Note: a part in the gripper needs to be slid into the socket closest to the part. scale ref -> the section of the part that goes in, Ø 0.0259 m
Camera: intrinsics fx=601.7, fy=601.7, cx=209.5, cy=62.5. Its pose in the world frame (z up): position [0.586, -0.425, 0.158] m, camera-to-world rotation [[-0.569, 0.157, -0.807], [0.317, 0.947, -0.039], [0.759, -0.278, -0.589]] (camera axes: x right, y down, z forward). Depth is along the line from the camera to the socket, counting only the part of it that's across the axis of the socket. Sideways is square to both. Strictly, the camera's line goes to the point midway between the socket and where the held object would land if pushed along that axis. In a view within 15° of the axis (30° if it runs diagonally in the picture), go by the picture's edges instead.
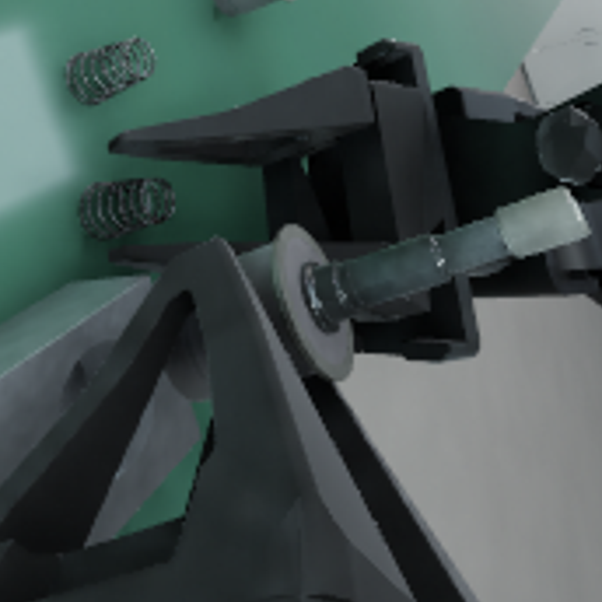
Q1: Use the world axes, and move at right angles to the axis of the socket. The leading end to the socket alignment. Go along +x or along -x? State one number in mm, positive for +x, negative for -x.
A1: 8.0
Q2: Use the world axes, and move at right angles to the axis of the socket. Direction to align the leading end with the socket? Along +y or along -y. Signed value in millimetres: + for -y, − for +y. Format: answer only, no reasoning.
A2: -11.5
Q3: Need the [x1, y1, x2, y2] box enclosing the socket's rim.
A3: [58, 339, 154, 482]
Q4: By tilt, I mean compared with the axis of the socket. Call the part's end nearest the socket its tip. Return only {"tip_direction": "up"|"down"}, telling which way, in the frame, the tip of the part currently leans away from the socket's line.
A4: {"tip_direction": "down"}
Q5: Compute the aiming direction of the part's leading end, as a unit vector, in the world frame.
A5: [0.23, 0.15, -0.96]
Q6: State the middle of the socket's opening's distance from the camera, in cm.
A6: 16.4 cm
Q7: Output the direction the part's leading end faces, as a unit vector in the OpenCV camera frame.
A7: [-0.81, 0.44, 0.37]
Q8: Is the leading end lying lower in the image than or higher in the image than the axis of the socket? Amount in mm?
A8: higher, 14.0 mm
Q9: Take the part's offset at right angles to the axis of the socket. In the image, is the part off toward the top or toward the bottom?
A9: Top
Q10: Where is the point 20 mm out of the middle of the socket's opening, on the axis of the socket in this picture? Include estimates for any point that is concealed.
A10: [171, 413]
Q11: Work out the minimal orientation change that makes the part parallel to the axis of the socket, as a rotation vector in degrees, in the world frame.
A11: [-9, 13, 0]
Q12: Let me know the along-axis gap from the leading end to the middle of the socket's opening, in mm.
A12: 23.4 mm
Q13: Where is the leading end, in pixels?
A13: [188, 341]
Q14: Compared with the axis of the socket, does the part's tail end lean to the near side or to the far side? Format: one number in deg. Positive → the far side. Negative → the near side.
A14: 7
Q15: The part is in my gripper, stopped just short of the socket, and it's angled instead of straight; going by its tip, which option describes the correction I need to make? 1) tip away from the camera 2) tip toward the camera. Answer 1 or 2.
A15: 1
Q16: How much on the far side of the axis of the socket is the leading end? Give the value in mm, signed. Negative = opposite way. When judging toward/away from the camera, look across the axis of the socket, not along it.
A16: 0.7
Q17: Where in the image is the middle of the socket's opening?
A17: [110, 407]
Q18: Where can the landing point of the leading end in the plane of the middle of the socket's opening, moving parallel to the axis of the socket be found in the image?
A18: [118, 341]
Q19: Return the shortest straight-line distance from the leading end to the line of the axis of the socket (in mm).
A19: 14.0 mm
